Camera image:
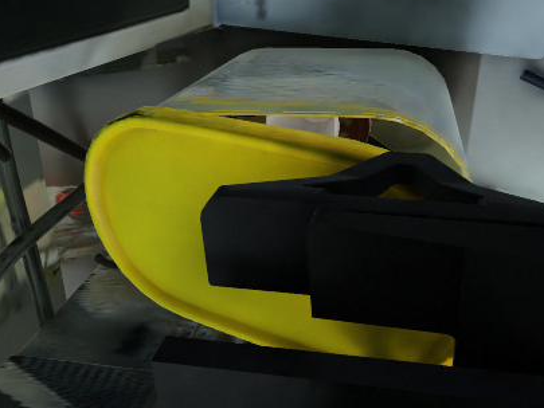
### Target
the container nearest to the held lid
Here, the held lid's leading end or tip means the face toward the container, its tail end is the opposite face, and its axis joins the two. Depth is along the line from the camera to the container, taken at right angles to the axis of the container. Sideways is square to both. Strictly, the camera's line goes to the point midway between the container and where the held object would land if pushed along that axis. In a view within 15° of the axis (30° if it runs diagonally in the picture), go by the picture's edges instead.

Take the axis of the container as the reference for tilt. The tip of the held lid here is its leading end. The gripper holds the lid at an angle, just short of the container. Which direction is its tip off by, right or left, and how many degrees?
Right, 17.7 degrees

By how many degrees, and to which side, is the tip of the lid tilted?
17.7° to the right

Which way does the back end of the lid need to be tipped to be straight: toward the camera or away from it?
The back end needs to be tipped toward the camera.

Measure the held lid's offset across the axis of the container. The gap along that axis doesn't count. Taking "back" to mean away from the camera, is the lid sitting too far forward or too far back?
too far forward

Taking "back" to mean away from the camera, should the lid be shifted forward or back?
back
